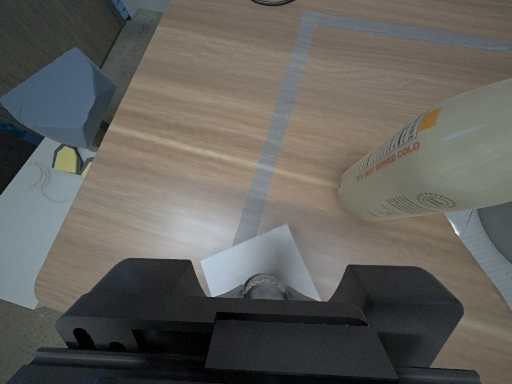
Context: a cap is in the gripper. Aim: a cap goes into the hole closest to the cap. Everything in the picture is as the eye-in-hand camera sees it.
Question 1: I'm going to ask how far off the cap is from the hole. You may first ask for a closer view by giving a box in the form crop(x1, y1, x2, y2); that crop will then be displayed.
crop(200, 230, 310, 340)
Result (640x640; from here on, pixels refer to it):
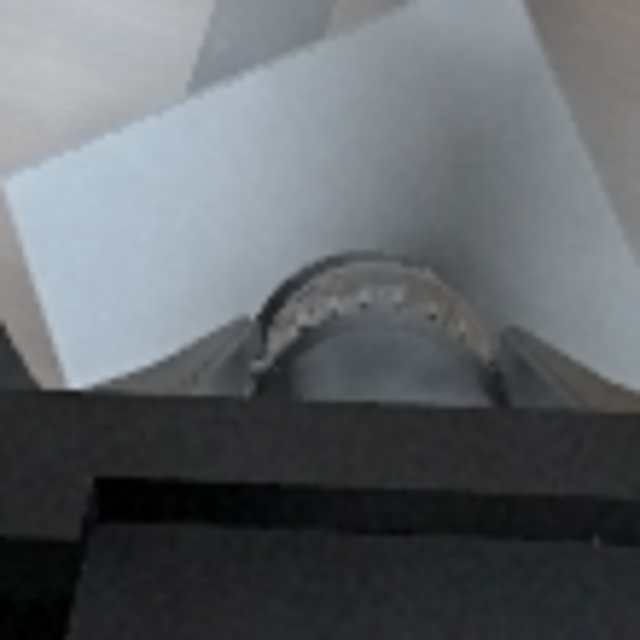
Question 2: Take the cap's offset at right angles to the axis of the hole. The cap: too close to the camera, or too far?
Too close
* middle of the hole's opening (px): [365, 387]
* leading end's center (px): [377, 390]
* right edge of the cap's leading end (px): [499, 395]
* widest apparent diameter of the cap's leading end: 267 px
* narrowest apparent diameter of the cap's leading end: 241 px
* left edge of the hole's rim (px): [238, 381]
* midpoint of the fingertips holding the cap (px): [370, 348]
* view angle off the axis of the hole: 16°
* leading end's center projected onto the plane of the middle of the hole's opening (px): [377, 359]
